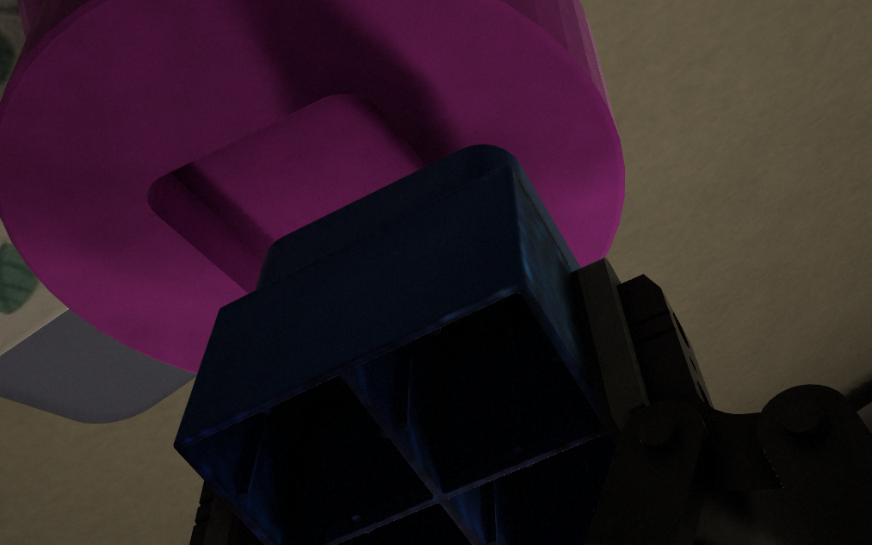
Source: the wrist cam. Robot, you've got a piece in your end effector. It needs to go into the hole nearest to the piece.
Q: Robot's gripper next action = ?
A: Tilt the piece's back end 3.4 degrees right and 15.3 degrees away from the camera, pivoting on its leading end. Move the piece 27 mm left and 7 mm away from the camera. Then push it straight in.
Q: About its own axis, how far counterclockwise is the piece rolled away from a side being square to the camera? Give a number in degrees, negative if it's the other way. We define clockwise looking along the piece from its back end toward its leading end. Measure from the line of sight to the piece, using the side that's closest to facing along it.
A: 29.5
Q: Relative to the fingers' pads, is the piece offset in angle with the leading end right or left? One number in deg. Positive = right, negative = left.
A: -0.4
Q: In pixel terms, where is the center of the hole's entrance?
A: (320, 221)
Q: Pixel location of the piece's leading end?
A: (441, 298)
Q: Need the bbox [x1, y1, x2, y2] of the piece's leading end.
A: [247, 128, 623, 438]
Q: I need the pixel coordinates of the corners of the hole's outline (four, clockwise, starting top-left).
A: (129, 191), (357, 81), (492, 247), (290, 329)
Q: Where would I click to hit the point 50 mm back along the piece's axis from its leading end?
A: (440, 476)
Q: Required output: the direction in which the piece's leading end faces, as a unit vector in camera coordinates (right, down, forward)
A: [-0.02, -0.50, 0.87]
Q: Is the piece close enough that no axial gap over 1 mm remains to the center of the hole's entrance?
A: no
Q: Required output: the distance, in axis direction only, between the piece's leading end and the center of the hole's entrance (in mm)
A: 29 mm
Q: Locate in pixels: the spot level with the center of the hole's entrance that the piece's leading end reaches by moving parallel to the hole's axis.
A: (436, 199)
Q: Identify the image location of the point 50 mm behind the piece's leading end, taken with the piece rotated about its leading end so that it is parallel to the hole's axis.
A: (454, 524)
